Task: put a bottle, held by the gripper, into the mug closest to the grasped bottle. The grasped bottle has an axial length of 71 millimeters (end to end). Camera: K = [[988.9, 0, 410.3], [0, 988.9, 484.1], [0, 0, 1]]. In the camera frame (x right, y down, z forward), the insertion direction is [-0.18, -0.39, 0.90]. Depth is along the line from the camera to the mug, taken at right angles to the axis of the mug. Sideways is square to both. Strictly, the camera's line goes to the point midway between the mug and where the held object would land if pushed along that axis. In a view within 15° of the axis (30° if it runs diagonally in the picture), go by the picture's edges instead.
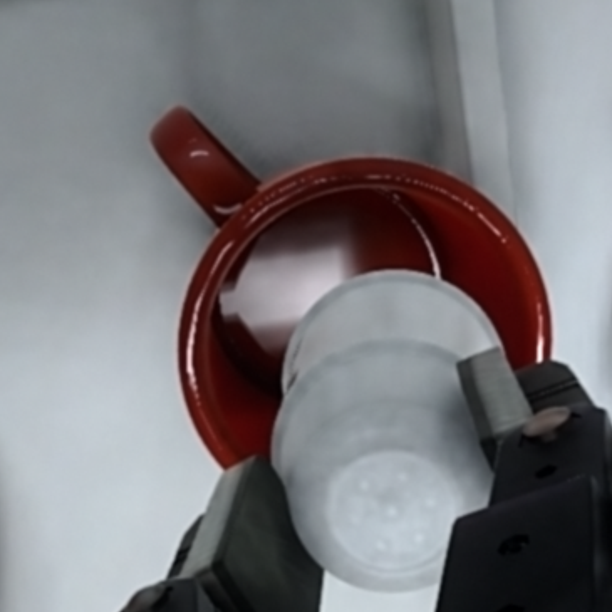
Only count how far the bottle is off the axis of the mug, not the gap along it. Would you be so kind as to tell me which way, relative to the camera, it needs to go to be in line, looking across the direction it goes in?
Away from the camera
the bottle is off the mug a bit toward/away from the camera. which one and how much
toward, 5.2 mm
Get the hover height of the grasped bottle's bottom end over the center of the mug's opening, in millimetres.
36.8 mm
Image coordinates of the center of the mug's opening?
[374, 358]
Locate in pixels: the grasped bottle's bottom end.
[395, 382]
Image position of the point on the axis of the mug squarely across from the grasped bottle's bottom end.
[400, 407]
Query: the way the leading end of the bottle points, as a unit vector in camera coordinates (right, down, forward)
[-0.01, -0.35, 0.94]
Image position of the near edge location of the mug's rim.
[289, 205]
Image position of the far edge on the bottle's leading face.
[444, 476]
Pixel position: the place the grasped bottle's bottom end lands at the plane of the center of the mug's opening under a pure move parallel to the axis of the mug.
[369, 337]
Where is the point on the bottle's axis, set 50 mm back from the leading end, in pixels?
[393, 462]
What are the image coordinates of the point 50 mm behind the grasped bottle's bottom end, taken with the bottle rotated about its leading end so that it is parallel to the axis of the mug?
[447, 475]
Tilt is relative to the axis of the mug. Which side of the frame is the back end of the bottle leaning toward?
Left
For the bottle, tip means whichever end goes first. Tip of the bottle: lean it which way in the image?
Left
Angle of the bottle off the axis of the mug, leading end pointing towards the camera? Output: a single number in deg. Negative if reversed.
-7
